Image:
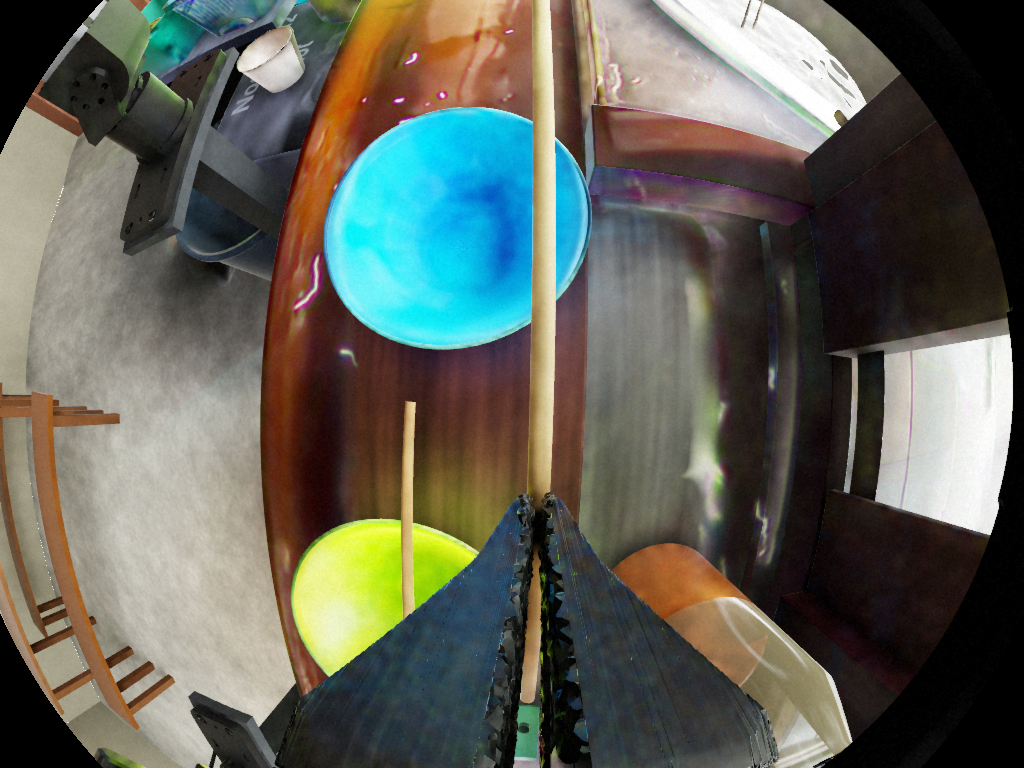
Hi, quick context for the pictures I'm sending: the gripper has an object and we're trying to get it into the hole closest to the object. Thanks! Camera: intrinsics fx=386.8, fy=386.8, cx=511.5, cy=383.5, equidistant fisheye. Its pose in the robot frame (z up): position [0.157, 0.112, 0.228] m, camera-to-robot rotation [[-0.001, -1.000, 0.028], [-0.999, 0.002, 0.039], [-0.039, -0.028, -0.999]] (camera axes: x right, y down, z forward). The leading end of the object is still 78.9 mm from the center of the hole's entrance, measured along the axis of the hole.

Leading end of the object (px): [527, 697]
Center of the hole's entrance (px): [523, 727]
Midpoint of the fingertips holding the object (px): [537, 512]
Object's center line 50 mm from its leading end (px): [531, 638]
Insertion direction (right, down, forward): [-0.01, 0.90, 0.44]
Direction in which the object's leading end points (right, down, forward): [0.00, 0.95, 0.30]
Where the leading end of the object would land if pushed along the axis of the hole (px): [521, 731]
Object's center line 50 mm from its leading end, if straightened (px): [533, 655]

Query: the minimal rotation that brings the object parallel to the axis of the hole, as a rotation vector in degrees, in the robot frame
[0, -9, -1]

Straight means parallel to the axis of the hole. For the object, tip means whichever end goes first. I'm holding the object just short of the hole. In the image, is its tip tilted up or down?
Down

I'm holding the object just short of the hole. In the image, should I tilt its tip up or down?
Up

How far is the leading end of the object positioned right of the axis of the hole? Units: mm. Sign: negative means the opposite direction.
-1.2

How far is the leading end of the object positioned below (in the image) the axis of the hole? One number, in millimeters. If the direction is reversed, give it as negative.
2.9

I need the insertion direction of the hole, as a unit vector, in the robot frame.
[-0.88, 0.03, -0.47]

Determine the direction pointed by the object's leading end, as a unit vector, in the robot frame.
[-0.94, 0.01, -0.33]

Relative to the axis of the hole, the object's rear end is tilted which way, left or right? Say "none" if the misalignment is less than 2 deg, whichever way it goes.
none

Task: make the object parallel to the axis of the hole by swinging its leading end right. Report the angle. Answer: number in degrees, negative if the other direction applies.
-1
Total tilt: 9 deg
